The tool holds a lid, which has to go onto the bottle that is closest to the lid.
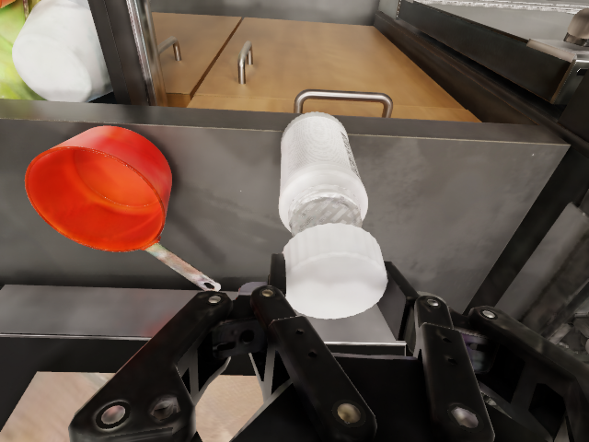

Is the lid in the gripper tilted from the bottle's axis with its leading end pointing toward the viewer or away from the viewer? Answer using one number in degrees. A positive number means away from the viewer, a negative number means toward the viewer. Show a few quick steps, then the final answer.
If it were straight, the lid would be seen about 47° from end-on
It's seen about 48° from end-on
Its rear end leans 48 - 47 = 1° away from the viewer, so its leading end points toward the viewer
Final answer: -1

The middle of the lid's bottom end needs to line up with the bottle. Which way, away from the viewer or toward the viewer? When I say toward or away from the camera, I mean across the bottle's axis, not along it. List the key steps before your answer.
Leading end at (330, 259), bottle at (325, 224)
Gap along the axis ≈ 22.0 mm
Pushed straight on, it lands at (326, 231)
Its miss has a component of 6.8 px away from the viewer
Scale that way ≈ 1.34 px/mm
Offset = 6.8 / 1.34 = 5.1 mm
Final answer: toward

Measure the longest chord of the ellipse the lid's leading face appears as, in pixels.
100 px

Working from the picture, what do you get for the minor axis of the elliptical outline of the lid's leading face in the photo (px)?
67 px

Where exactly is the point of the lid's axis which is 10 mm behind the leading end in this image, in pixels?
(332, 275)

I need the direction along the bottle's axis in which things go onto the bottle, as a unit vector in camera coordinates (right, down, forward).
[-0.02, -0.64, 0.77]

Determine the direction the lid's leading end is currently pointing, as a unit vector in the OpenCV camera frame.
[-0.02, -0.66, 0.75]

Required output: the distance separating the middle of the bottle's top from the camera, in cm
18.3 cm

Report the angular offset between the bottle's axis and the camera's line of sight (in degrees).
41 degrees

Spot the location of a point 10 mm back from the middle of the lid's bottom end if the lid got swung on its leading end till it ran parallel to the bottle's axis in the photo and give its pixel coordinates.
(332, 274)

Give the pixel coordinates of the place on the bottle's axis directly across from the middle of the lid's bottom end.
(329, 253)

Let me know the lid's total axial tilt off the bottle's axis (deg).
2 degrees
